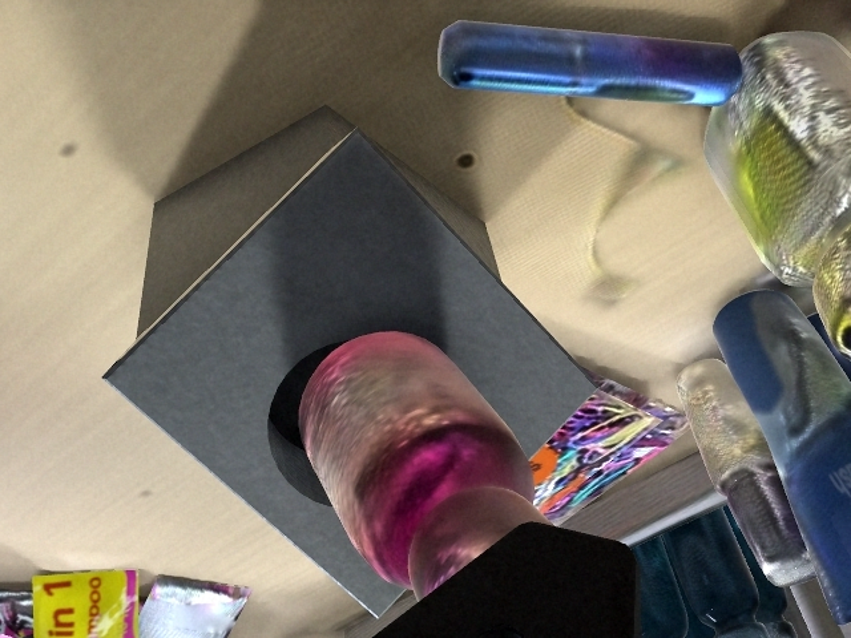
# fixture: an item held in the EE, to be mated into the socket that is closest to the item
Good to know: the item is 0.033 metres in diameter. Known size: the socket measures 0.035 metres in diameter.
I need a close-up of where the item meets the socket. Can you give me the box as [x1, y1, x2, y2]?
[170, 200, 570, 600]
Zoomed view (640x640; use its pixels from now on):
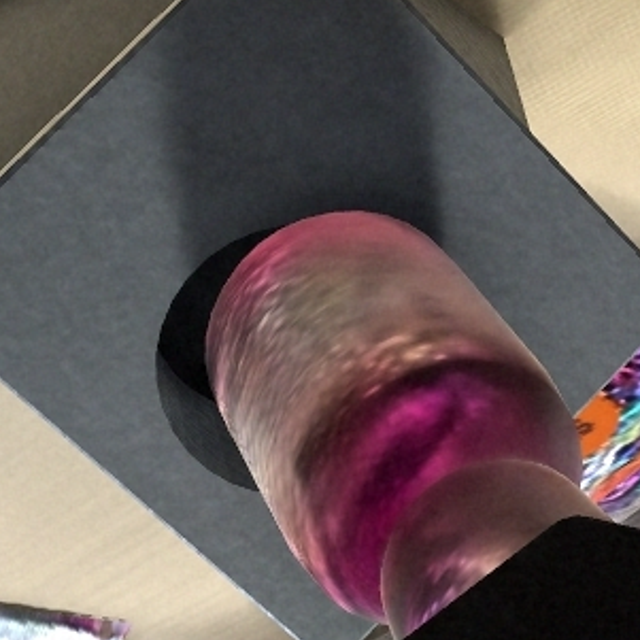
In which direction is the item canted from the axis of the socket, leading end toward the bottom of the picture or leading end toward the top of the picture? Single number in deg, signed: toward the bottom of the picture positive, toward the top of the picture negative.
-12
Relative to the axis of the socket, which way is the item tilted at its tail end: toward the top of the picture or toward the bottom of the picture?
Down
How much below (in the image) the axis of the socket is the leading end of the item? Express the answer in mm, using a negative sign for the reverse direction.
-5.4
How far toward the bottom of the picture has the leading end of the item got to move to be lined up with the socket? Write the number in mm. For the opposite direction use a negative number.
5.4
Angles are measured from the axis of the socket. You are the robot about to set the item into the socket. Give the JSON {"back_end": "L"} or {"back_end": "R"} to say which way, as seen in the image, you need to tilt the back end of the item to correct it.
{"back_end": "L"}
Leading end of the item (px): (330, 324)
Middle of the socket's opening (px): (296, 361)
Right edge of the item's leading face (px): (445, 312)
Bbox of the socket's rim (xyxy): [156, 225, 429, 493]
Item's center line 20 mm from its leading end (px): (380, 399)
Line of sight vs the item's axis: 30°
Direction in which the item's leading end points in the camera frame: [-0.33, -0.32, 0.89]
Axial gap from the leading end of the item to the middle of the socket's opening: 3.5 mm
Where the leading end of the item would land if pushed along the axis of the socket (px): (325, 318)
